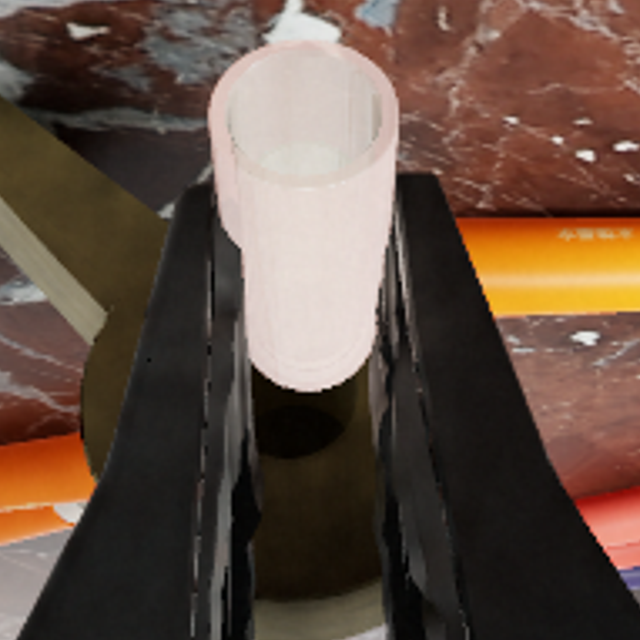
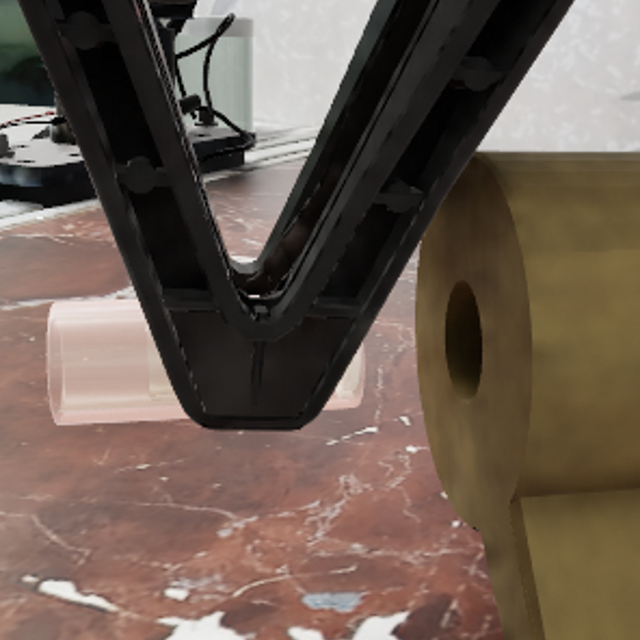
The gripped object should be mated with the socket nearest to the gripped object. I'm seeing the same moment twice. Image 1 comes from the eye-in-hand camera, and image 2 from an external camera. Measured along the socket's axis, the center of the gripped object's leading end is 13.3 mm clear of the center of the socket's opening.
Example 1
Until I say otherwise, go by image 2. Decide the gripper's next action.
Move the gripped object 0.7 mm toward the top of the picture and 2.9 mm to the near side. Then push it straight in.
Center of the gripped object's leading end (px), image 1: (308, 326)
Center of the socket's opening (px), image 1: (288, 393)
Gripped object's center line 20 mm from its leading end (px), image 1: (305, 221)
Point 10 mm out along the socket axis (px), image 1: (285, 355)
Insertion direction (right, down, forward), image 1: [0.02, 0.59, 0.81]
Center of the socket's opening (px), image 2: (462, 341)
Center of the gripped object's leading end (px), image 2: (354, 351)
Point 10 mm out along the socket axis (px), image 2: (384, 344)
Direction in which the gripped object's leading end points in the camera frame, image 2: [0.98, -0.03, 0.20]
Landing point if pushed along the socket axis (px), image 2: (456, 346)
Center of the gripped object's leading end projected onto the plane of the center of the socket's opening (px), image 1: (310, 379)
